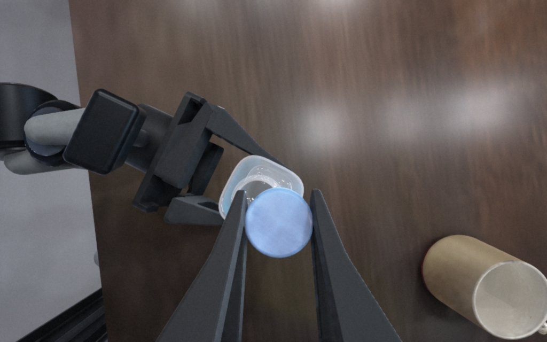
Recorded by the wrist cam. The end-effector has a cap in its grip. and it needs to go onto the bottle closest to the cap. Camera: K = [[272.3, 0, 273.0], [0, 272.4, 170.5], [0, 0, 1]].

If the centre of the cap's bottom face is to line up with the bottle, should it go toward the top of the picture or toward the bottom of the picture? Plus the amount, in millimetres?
6 mm up

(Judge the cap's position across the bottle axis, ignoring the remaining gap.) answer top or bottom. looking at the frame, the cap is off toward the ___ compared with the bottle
bottom

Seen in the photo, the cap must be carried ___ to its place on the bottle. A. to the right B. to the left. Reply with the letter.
B

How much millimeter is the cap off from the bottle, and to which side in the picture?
12 mm to the right

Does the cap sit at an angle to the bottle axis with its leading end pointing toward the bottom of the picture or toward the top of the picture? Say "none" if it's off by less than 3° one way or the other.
none
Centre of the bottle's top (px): (255, 204)
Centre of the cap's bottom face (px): (279, 218)
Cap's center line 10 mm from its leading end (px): (278, 221)
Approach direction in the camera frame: [0.01, 0.02, 1.00]

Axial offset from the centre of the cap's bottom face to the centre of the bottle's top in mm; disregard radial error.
Hard to tell from nearly end-on: about 7 to 23 mm. A side view would help.
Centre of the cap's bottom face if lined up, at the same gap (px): (254, 206)
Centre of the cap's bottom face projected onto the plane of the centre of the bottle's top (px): (278, 214)
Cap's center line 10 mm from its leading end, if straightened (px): (279, 221)
